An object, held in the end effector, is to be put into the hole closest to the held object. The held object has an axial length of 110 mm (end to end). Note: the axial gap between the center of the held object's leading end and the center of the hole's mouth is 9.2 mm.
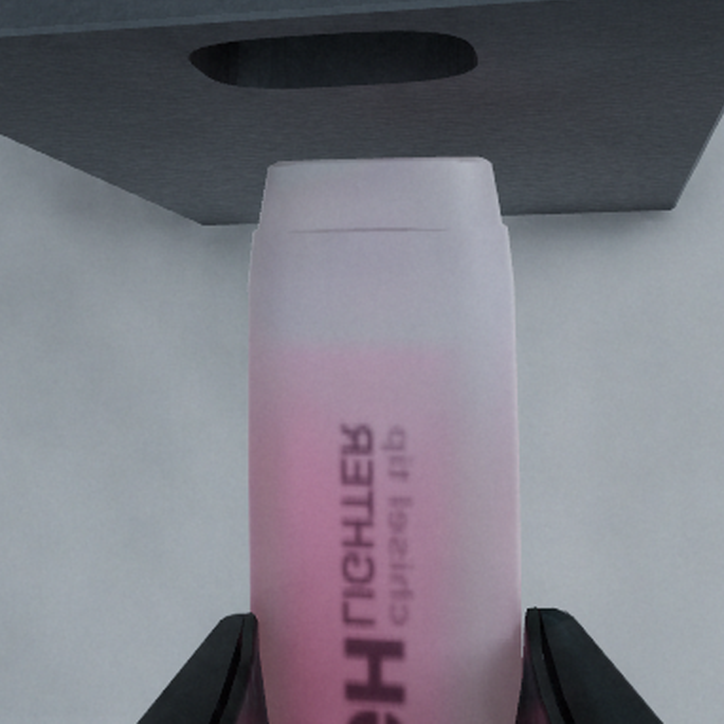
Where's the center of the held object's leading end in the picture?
[379, 159]

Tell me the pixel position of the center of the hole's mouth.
[334, 62]

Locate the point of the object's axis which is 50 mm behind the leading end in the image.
[388, 709]

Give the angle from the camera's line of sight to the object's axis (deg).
88°

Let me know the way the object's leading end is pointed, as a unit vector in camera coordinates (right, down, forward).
[-0.02, -1.00, 0.01]

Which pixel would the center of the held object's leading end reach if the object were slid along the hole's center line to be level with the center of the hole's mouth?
[379, 63]

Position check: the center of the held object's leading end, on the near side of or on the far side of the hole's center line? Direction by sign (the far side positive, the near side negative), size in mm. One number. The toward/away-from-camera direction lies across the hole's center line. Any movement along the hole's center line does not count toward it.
0.2

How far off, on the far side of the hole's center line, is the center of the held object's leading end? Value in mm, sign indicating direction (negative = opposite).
0.2

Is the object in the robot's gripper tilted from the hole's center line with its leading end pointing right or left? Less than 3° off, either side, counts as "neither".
neither

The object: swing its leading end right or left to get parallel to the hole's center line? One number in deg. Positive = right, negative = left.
1

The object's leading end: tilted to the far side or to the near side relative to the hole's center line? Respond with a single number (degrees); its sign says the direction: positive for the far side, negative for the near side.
-11
